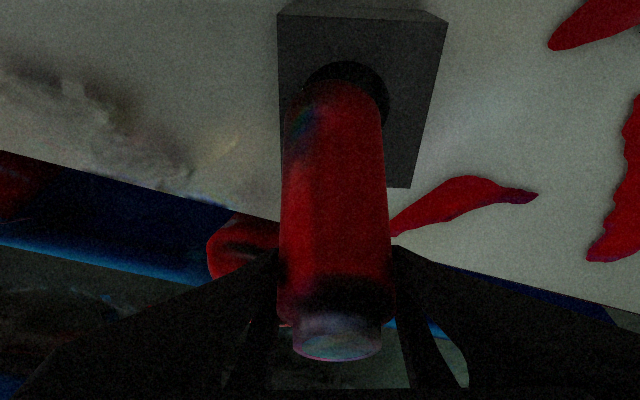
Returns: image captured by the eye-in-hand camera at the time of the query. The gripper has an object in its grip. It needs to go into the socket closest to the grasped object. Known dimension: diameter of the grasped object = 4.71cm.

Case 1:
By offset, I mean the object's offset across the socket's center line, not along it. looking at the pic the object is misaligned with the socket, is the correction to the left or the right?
to the right
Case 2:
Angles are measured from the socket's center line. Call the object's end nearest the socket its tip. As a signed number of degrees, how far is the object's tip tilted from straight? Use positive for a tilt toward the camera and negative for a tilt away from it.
+13°
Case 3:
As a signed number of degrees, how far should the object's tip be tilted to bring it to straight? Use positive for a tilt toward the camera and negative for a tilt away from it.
-13°
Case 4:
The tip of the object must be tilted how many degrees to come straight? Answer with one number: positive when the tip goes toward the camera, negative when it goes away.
-13°
